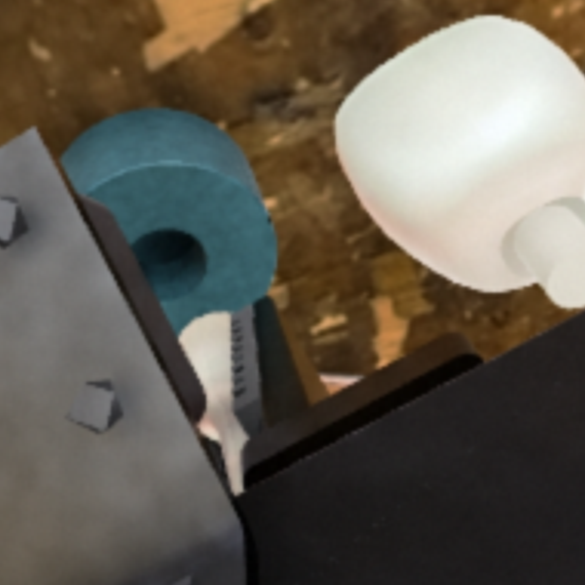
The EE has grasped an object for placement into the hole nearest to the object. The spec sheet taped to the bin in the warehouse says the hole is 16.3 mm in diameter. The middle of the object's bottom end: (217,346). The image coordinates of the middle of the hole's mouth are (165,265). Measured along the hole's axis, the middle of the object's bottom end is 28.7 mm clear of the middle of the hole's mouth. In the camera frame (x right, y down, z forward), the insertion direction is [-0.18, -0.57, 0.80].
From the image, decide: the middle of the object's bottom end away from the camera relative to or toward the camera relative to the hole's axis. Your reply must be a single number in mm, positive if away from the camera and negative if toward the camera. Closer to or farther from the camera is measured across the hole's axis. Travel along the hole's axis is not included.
-0.5
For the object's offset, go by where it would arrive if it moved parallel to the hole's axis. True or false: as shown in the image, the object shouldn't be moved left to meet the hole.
False
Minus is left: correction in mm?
-5.9 mm
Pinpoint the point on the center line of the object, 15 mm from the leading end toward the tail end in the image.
(230,402)
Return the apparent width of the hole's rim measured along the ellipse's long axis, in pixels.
87
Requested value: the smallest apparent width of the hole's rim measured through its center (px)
72
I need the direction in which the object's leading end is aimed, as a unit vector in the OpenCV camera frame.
[-0.17, -0.56, 0.81]
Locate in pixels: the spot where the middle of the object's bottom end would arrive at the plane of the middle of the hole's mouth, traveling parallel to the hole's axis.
(195,256)
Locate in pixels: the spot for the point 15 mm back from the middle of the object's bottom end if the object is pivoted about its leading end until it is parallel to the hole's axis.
(231,403)
